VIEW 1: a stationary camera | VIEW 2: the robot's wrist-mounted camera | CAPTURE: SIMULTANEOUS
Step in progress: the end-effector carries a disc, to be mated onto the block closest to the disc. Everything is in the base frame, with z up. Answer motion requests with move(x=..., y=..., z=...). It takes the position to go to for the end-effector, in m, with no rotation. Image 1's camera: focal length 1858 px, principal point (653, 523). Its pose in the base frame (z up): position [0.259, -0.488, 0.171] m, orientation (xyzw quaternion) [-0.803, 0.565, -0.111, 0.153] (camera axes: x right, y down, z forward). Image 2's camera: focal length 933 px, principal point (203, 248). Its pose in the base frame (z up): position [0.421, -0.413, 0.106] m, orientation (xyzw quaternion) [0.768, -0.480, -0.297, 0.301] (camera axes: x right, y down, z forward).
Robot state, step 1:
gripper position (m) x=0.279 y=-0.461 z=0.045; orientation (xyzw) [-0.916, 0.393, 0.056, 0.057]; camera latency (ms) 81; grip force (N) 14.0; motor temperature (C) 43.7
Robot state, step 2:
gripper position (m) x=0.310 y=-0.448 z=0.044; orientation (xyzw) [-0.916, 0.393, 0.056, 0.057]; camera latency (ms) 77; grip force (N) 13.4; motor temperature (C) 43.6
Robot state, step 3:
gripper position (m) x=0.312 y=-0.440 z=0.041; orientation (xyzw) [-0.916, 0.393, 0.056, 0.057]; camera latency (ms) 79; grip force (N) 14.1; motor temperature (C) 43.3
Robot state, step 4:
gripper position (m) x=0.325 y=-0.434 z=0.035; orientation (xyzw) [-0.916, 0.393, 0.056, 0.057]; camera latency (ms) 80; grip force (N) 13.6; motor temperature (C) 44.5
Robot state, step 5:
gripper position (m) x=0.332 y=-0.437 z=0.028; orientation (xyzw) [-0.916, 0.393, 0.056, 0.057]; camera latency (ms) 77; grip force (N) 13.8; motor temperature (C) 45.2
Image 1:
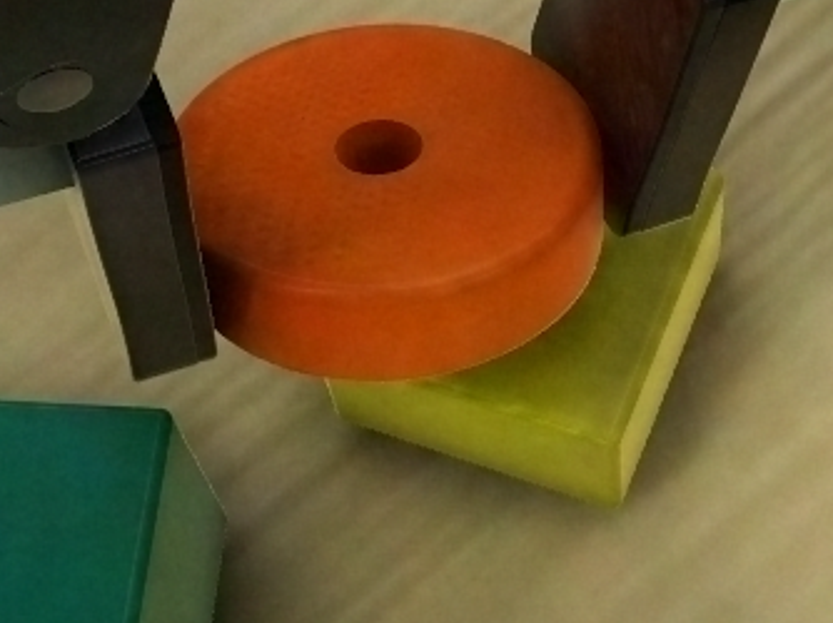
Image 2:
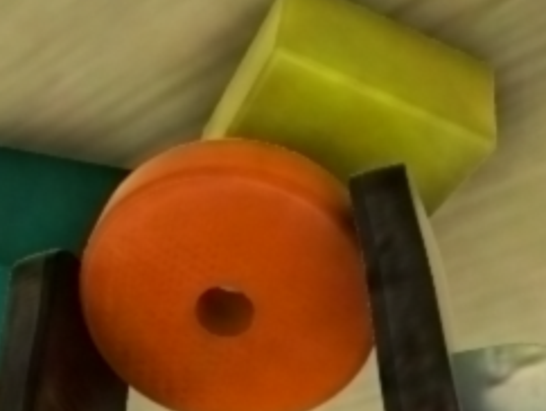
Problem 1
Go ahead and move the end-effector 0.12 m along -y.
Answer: move(x=0.332, y=-0.557, z=0.028)

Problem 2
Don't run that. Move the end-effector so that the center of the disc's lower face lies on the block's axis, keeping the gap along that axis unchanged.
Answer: move(x=0.341, y=-0.445, z=0.028)

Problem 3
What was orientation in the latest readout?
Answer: [-0.916, 0.393, 0.056, 0.057]
